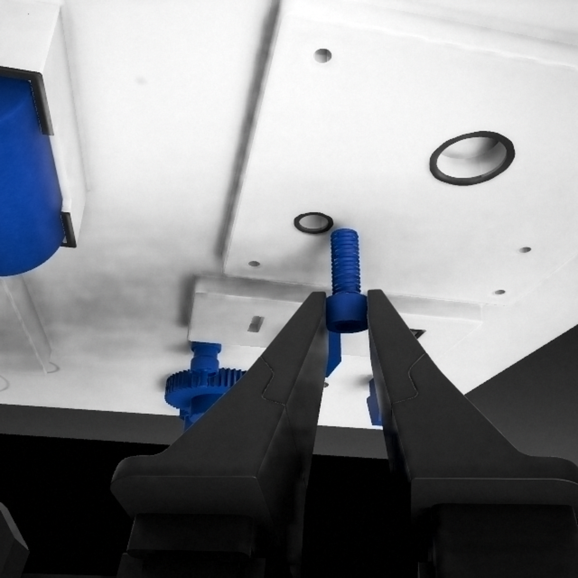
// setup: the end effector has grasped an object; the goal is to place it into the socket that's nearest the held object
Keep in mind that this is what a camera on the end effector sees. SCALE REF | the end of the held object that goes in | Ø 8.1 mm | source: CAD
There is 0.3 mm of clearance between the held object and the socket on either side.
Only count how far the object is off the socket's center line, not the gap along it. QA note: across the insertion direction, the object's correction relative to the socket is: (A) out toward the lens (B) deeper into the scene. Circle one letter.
B

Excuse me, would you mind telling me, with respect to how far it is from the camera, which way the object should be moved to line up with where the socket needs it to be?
Farther from the camera

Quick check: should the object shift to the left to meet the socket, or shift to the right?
It should shift to the left.

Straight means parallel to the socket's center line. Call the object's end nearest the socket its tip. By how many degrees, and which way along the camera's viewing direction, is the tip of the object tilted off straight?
6° toward the camera

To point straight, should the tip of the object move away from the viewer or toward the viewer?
away
